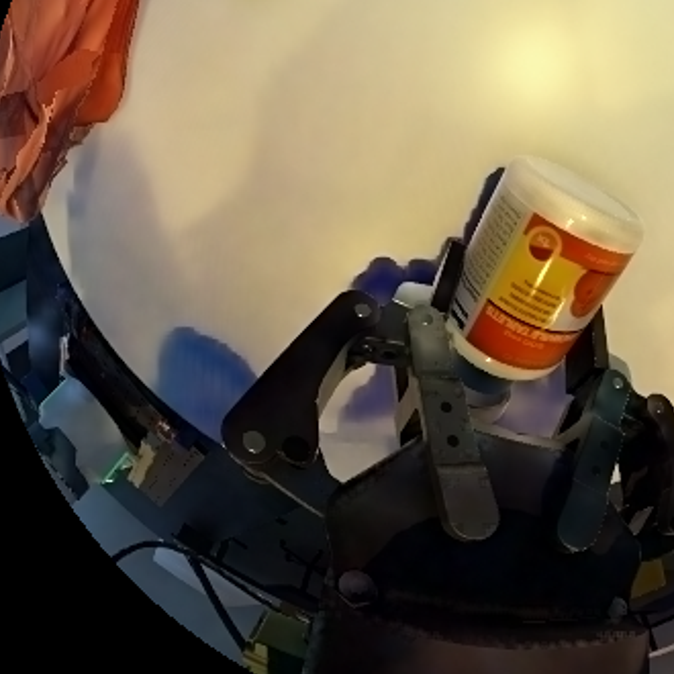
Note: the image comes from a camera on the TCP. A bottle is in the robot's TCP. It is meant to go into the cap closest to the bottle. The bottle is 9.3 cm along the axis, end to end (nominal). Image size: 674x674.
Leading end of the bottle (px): x=480, y=364
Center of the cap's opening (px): x=473, y=381
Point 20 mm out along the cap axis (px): x=485, y=351
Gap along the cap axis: 18.1 mm
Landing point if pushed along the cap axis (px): x=469, y=392
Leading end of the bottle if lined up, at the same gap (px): x=484, y=354

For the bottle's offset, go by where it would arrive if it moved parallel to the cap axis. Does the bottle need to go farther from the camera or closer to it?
Farther from the camera, by 9.7 mm.

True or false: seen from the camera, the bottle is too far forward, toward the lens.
True

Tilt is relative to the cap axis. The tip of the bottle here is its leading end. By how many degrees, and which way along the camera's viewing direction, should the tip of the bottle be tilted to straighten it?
6° toward the camera

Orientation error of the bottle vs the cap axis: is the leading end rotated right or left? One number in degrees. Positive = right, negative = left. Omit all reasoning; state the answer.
-8

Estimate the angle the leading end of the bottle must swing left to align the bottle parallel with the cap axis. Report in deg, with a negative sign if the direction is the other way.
-8
